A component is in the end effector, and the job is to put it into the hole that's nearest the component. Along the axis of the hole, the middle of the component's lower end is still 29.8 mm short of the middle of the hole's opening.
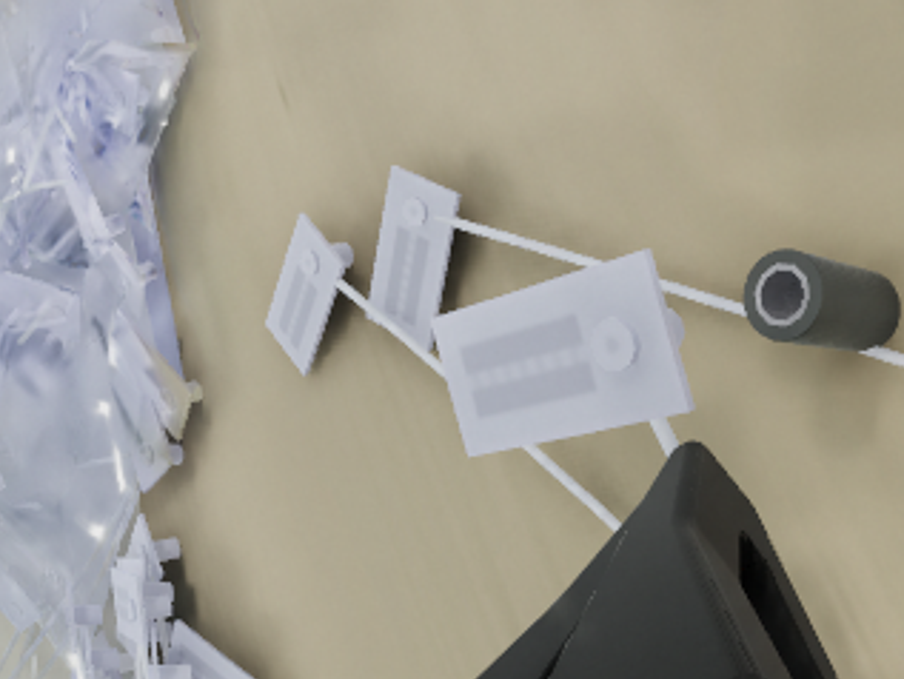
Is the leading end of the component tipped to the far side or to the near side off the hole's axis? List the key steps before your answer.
Leading end at (665, 329)
10 mm back along its center line: (621, 342)
If it were straight, that would be at (617, 323)
The difference has a component of 5.5 px to the near side
At about 6.28 px/mm, that's 5.5 / 6.28 = 0.9 mm
Its back end leans asin(0.9 / 10) = 5° that way, so its leading end points to the far side
=> far side
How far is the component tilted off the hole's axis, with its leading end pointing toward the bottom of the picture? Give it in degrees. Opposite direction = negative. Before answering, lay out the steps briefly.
Leading end at (665, 329)
10 mm back along its center line: (621, 342)
If it were straight, that would be at (617, 323)
The difference has a component of 18.6 px toward the bottom of the picture
At about 8.05 px/mm, that's 18.6 / 8.05 = 2.3 mm
Its back end leans asin(2.3 / 10) = 13° that way, so its leading end points toward the top of the picture
=> -13
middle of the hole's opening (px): (781, 294)
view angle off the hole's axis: 31°
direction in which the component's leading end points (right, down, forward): [0.56, -0.10, 0.82]
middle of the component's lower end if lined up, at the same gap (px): (667, 271)
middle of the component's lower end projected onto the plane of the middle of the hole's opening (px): (780, 345)
